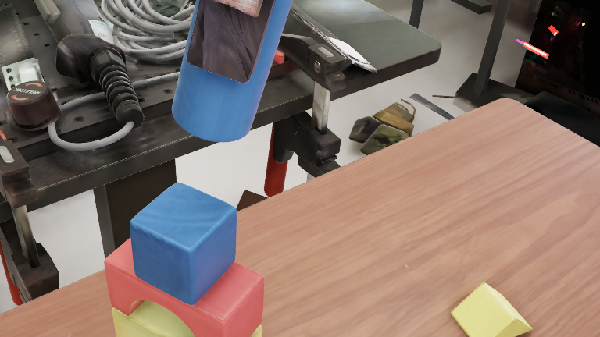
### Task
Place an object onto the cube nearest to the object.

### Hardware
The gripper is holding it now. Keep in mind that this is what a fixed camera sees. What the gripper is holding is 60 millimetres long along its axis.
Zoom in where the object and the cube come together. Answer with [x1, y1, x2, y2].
[10, 17, 330, 337]
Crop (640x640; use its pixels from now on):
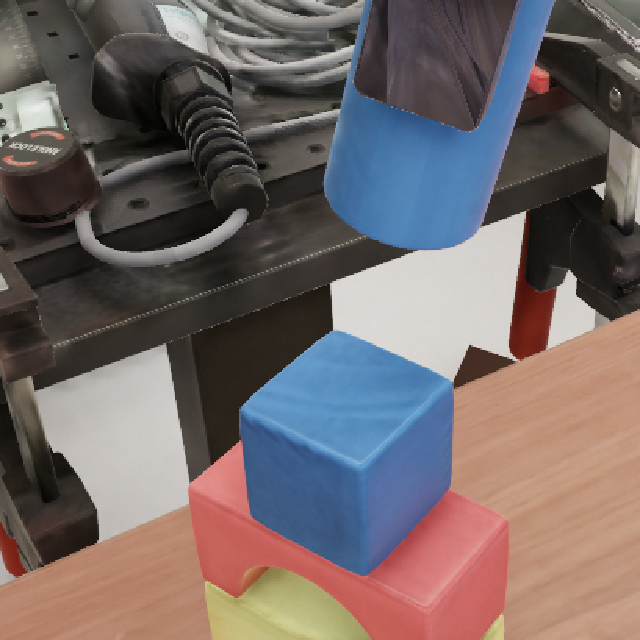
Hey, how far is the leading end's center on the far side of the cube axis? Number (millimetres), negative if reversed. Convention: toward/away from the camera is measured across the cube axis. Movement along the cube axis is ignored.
17.7
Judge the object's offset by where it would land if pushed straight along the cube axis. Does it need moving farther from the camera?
No.
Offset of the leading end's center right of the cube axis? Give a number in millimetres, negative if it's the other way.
11.4
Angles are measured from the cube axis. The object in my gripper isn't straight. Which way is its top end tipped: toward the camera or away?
Toward the camera.
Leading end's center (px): [403, 201]
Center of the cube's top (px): [347, 391]
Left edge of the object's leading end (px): [321, 188]
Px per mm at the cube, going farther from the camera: 3.5
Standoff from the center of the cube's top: 30.8 mm
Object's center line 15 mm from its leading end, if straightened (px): [402, 130]
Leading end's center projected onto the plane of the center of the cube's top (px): [405, 330]
